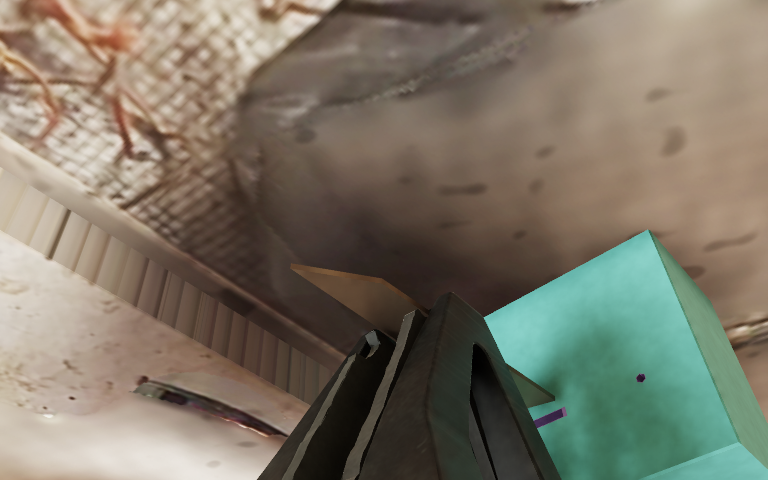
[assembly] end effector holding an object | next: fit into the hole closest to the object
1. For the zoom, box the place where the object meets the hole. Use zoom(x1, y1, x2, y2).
zoom(480, 340, 590, 450)
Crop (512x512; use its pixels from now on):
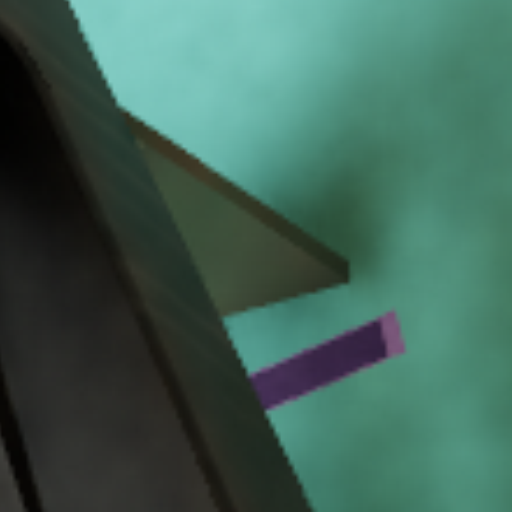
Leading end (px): (233, 304)
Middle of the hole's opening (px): (259, 392)
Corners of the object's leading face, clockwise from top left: (120, 325), (350, 262), (351, 283), (121, 345)
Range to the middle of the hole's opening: 15.9 cm
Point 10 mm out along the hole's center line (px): (133, 302)
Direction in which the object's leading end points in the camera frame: [0.66, 0.49, 0.57]
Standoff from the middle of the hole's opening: 2 mm
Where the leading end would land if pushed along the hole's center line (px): (252, 318)
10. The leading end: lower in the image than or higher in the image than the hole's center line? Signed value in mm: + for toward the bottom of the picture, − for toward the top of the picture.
-3
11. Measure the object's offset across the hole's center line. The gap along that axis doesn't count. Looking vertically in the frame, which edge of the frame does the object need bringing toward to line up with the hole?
The bottom edge
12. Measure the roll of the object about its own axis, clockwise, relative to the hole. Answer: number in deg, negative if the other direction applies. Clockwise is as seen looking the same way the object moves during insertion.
10
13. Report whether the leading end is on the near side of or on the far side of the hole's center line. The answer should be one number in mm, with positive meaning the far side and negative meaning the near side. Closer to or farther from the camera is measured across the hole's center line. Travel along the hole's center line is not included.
3
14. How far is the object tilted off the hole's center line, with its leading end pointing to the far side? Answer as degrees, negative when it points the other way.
1
